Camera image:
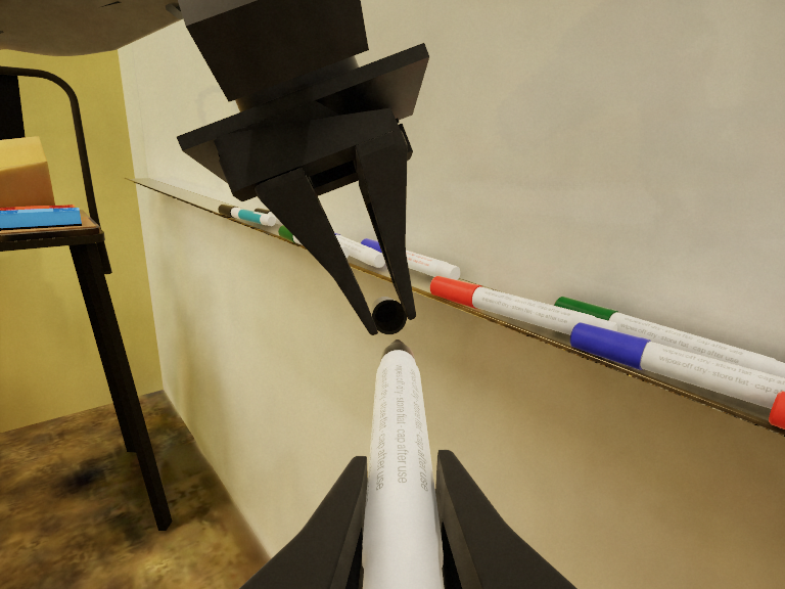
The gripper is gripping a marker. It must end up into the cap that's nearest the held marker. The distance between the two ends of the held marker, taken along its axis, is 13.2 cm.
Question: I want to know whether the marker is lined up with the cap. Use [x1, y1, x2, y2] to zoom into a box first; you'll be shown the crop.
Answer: [340, 260, 450, 370]
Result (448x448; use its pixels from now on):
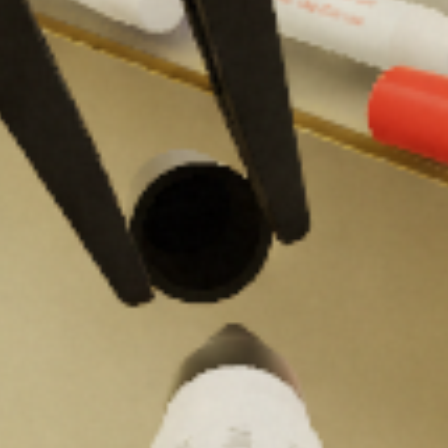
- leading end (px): (233, 333)
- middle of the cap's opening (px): (200, 233)
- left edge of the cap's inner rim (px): (142, 233)
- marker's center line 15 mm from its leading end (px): (234, 387)
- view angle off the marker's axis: 20°
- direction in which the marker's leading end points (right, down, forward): [0.00, -0.26, 0.97]

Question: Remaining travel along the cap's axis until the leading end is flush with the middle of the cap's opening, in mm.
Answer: Unclear from nearly end-on: probably 26 to 51 mm. A side view would help.
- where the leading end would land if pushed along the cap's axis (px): (208, 288)

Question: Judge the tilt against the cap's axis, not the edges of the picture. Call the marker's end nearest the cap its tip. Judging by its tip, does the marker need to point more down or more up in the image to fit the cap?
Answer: down

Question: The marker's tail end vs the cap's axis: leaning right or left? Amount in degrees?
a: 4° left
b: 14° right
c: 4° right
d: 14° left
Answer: a

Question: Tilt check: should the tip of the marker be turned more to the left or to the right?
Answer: left

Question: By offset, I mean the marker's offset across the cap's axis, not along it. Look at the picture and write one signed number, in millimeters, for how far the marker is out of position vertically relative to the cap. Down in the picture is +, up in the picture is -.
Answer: +6.9 mm

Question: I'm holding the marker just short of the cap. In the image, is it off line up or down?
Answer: down
